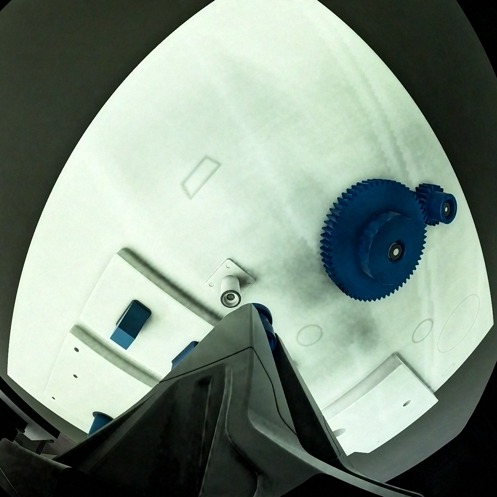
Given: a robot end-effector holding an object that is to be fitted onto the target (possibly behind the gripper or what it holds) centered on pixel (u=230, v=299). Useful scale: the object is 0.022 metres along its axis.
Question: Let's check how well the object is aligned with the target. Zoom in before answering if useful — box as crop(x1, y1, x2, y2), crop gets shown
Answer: crop(200, 260, 300, 360)
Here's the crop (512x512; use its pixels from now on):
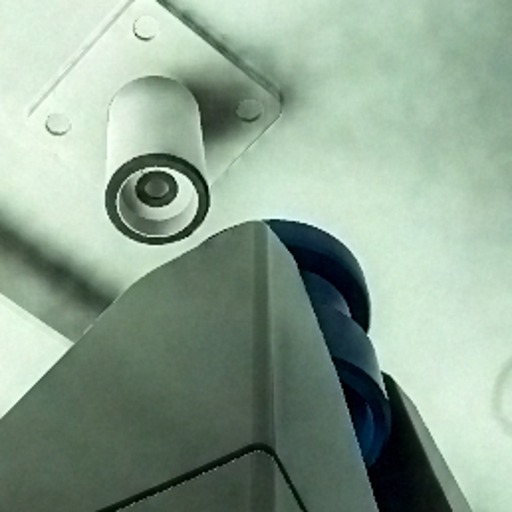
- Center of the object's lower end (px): [267, 298]
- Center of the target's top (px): [157, 202]
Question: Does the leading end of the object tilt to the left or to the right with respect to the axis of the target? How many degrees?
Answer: Right, 1.2°
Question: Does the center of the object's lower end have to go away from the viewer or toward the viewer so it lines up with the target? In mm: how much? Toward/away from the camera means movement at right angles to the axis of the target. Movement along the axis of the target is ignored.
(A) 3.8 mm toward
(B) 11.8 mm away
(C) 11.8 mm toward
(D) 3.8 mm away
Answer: A
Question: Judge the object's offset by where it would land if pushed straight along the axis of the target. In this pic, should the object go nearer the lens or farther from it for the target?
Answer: Nearer
